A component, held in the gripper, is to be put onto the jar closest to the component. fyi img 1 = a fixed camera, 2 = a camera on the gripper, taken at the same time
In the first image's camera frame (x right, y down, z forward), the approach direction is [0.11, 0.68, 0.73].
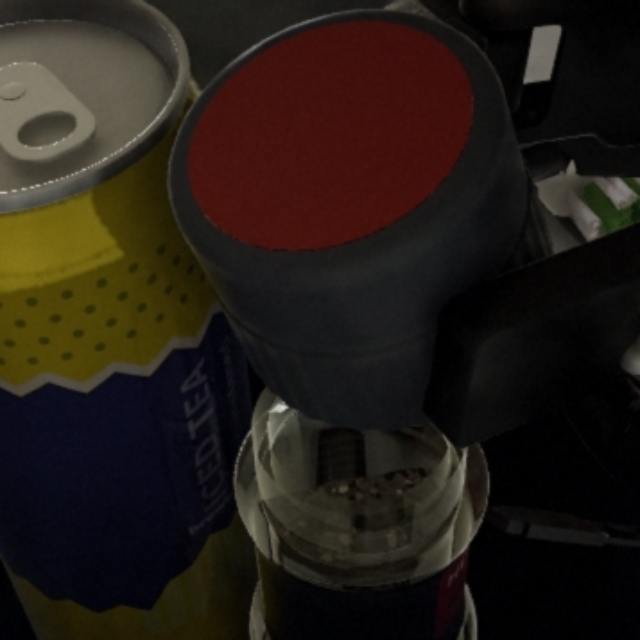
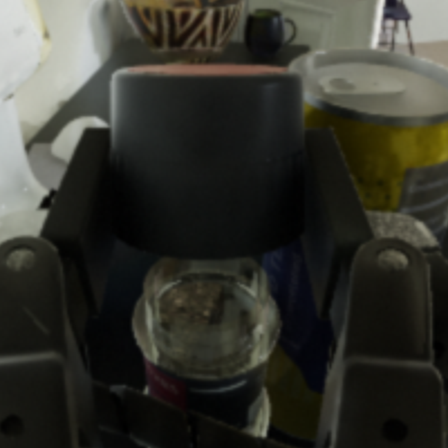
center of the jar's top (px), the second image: [207, 285]

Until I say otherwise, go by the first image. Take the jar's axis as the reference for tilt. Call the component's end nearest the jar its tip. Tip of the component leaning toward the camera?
No
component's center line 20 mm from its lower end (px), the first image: [355, 201]
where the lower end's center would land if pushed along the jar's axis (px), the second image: [207, 301]
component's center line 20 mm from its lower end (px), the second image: [207, 132]
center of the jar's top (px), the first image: [358, 423]
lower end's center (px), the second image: [207, 220]

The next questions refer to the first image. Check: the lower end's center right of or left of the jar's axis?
right

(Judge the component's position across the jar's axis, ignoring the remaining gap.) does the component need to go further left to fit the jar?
yes
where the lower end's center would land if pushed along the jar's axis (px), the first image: [390, 407]

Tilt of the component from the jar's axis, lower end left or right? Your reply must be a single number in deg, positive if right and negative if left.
14

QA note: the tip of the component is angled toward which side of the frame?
Right
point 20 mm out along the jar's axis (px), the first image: [357, 337]

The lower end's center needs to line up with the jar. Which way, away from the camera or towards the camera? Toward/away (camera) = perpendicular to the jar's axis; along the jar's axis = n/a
towards
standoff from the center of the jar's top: 26.4 mm
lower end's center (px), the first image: [392, 289]
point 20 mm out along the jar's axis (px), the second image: [207, 226]

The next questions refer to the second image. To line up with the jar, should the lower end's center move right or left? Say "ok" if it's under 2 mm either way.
ok

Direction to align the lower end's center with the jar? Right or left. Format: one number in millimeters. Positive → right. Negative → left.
-0.1
